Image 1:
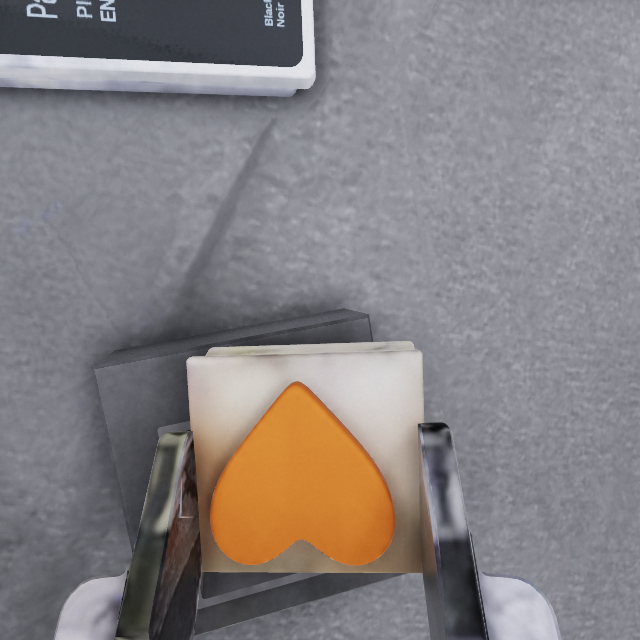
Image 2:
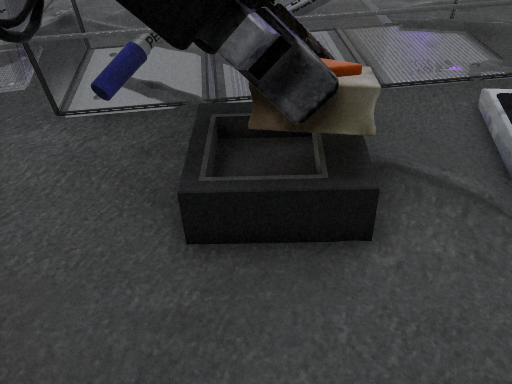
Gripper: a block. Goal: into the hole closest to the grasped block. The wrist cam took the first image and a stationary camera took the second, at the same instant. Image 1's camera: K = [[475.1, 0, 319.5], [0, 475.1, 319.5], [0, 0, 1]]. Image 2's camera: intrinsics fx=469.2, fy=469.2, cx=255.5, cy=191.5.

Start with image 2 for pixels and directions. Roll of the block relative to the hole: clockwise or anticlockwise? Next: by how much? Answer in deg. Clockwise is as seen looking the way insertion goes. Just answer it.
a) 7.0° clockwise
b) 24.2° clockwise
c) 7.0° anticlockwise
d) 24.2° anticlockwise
a
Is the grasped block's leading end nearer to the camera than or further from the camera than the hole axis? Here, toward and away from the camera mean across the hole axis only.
Nearer
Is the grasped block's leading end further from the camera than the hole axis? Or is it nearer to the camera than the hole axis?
Nearer
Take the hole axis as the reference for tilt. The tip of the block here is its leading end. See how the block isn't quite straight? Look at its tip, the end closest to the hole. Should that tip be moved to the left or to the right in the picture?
Right
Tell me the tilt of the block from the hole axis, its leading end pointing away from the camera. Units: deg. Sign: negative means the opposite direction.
-15.6
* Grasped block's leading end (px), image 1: [314, 438]
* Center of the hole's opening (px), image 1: [276, 496]
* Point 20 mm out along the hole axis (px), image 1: [285, 531]
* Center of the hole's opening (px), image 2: [263, 142]
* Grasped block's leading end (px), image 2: [312, 117]
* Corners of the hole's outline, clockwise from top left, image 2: [215, 116], [312, 113], [321, 174], [205, 177]
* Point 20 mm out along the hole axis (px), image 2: [262, 104]
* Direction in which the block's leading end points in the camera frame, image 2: [-0.02, 0.92, 0.39]
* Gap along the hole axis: 19 mm
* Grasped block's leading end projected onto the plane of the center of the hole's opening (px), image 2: [311, 155]
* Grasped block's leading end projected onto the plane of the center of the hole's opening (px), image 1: [301, 416]
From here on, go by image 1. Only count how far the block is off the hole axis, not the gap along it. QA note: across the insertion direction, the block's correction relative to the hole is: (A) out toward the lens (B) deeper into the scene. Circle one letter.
B
